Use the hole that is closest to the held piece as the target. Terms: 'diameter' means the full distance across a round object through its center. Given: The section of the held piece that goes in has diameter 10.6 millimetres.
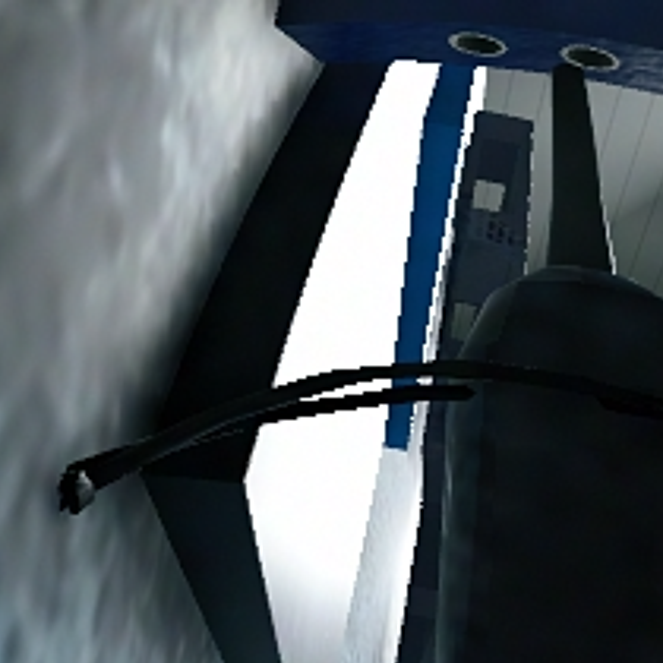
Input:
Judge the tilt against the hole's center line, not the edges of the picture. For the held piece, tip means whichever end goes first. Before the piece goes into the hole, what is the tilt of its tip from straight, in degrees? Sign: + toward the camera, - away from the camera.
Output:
-20°
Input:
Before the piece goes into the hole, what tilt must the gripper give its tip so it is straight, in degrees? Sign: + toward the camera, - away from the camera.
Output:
+20°
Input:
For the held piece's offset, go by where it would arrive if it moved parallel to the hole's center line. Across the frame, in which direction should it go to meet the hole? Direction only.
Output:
right
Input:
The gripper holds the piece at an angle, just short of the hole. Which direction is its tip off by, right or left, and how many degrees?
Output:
Left, 10 degrees
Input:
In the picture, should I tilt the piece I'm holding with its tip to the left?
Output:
No
